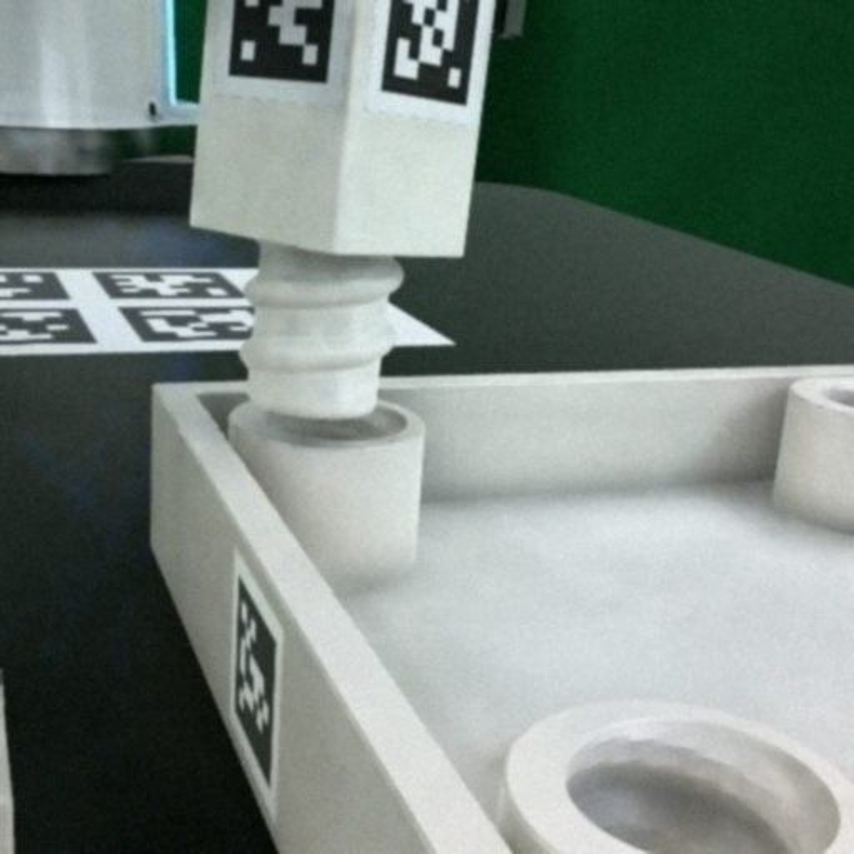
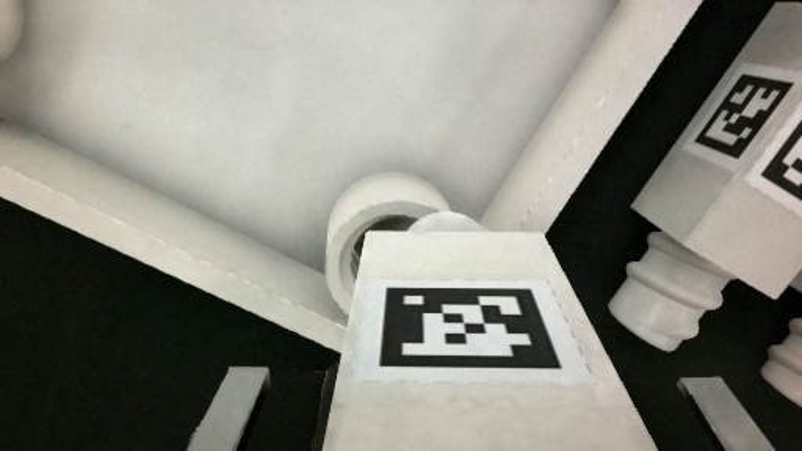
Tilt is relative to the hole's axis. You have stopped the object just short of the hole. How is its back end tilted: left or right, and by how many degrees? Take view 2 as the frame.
Left, 6°
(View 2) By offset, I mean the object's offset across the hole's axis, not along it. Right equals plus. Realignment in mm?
-11 mm
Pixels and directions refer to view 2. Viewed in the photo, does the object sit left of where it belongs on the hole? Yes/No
No
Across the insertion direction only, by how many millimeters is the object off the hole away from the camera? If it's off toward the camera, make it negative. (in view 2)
-1 mm
